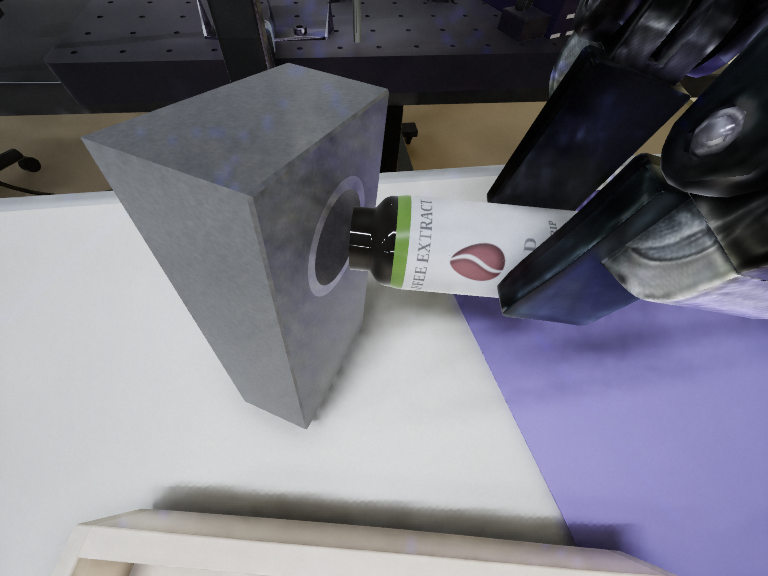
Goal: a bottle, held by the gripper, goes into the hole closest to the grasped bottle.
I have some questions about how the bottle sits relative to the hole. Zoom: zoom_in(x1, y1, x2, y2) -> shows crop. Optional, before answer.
zoom_in(210, 120, 530, 440)
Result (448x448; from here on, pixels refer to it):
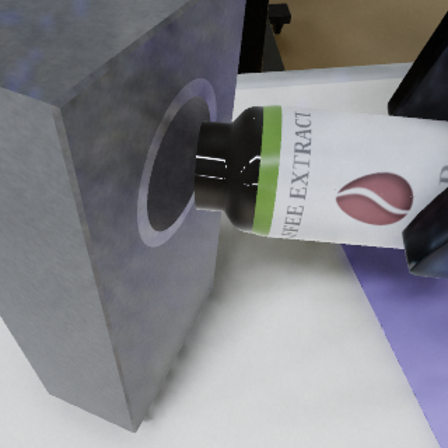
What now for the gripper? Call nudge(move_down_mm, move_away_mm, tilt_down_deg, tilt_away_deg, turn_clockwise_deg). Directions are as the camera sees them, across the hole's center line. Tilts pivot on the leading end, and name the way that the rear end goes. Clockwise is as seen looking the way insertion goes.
nudge(1.2, 1.6, 14, -11, 0)
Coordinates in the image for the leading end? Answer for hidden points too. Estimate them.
[200, 165]
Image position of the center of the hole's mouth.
[181, 166]
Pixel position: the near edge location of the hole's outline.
[155, 157]
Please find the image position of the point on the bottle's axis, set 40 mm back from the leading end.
[416, 185]
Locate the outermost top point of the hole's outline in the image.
[204, 98]
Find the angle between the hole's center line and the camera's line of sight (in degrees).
70.7 degrees
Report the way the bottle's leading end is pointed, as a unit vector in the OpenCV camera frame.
[-1.00, -0.09, -0.02]
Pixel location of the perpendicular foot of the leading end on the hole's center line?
[200, 173]
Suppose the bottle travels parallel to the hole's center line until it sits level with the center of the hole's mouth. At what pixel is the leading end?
[181, 159]
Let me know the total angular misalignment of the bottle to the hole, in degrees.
17.9 degrees
